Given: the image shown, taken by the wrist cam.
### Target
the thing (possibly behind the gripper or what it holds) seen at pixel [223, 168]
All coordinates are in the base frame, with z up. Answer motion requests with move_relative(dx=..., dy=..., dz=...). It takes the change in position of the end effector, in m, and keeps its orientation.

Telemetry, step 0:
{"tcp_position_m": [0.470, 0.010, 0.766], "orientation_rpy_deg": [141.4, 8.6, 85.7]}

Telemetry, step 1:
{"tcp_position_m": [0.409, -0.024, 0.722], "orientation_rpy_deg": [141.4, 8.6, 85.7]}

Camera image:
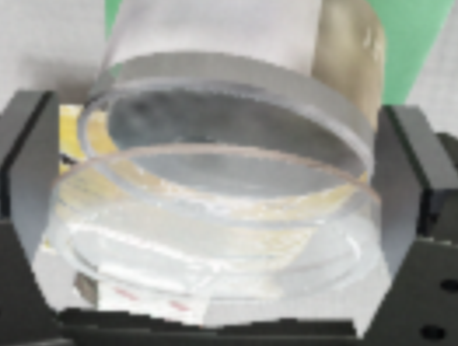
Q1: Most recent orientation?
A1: [141.4, 8.6, 85.7]

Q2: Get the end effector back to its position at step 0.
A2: move_relative(dx=0.061, dy=0.034, dz=0.044)
